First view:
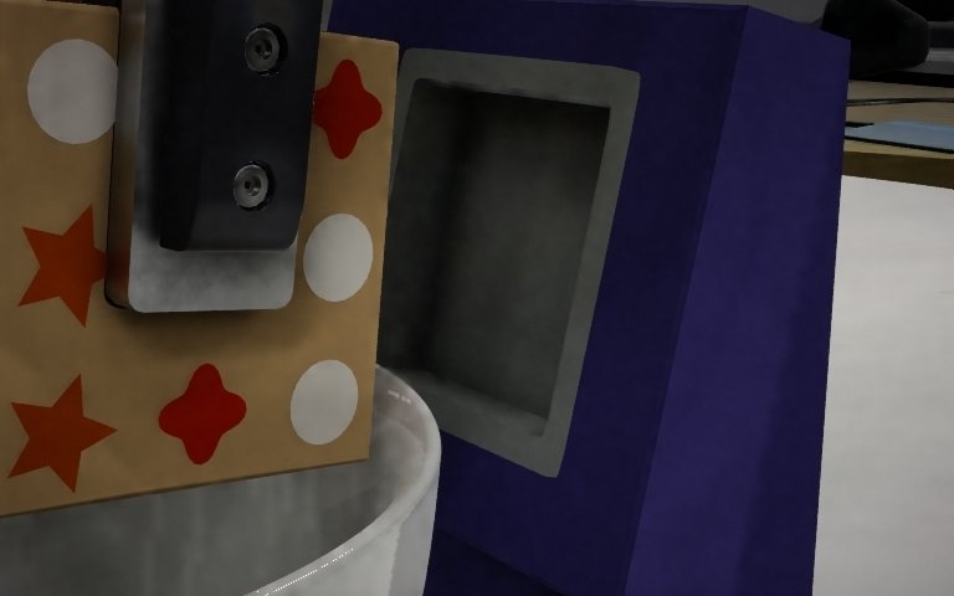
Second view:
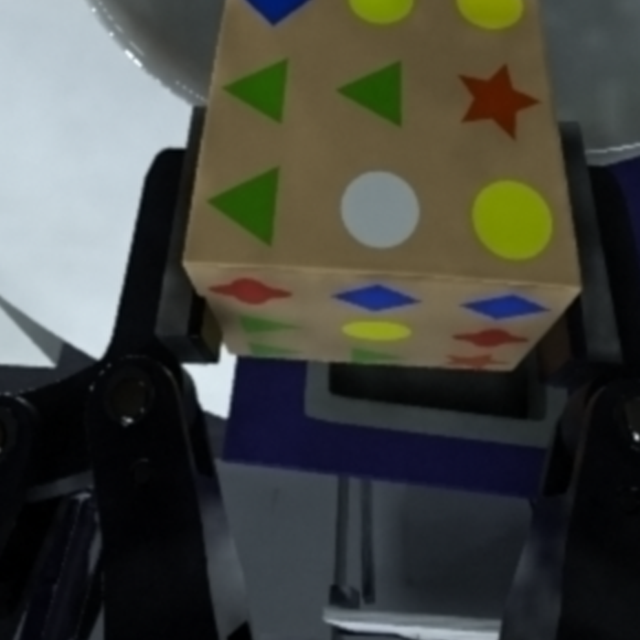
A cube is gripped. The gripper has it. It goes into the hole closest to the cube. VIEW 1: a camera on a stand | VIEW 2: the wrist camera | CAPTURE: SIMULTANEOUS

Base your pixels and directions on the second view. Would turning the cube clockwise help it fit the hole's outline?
Yes.

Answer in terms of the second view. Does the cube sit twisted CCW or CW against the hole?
It sits twisted 3° CCW.
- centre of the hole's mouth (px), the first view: (474, 244)
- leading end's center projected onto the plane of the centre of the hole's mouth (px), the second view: (339, 273)
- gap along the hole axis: 60 mm

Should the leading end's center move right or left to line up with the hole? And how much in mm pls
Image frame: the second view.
28 mm right

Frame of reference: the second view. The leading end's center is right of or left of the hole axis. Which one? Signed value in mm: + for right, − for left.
-28
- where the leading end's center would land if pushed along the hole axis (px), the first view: (574, 274)
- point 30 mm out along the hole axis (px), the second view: (467, 268)

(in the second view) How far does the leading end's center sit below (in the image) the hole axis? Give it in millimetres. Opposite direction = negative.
-3

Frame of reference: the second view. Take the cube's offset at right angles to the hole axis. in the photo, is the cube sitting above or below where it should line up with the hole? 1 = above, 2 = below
1

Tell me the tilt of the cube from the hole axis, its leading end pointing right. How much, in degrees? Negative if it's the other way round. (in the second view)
+7
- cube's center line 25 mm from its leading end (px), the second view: (373, 172)
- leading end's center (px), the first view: (265, 230)
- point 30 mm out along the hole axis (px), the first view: (336, 223)
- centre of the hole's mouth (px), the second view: (439, 288)
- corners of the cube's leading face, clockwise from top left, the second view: (258, 104), (488, 110), (515, 372), (229, 358)
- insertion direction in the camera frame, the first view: [0.77, 0.09, 0.63]
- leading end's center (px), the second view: (371, 222)

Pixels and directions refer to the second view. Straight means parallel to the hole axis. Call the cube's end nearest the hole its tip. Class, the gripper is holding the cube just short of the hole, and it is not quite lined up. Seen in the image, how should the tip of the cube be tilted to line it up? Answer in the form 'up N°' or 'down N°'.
up 7°

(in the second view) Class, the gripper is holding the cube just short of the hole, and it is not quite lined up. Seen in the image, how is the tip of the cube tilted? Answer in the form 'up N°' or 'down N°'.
down 7°
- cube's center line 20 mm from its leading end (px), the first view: (142, 232)
